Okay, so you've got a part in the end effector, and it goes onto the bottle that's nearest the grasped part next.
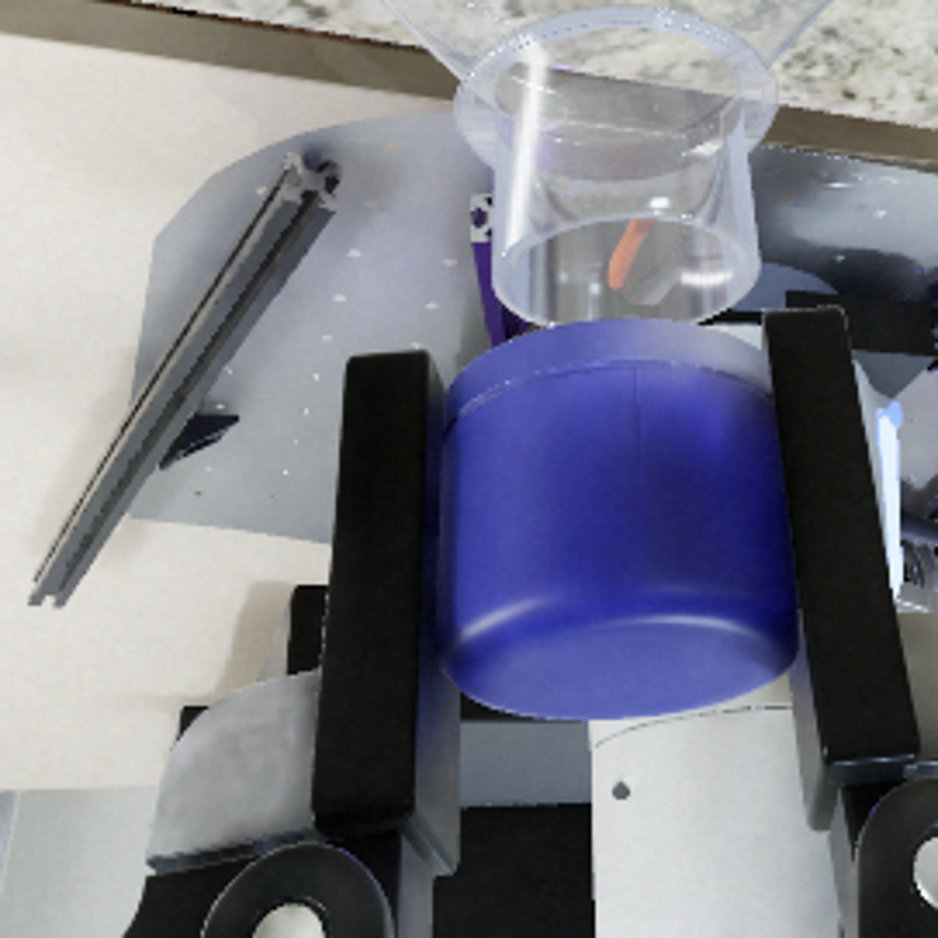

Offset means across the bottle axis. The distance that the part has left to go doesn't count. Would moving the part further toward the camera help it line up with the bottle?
Yes
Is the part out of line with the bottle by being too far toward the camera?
No
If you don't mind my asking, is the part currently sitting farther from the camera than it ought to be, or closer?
farther
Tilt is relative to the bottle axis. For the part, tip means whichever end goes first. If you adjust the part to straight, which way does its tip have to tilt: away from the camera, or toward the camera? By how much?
Toward the camera, 4 degrees
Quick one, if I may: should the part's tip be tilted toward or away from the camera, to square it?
Toward
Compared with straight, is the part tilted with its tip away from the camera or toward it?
It's tilted with its tip away from the camera.
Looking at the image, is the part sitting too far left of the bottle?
Yes
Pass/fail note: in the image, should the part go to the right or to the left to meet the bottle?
To the right
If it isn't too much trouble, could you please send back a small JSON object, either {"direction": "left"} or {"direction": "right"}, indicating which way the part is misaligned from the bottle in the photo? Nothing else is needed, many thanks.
{"direction": "left"}
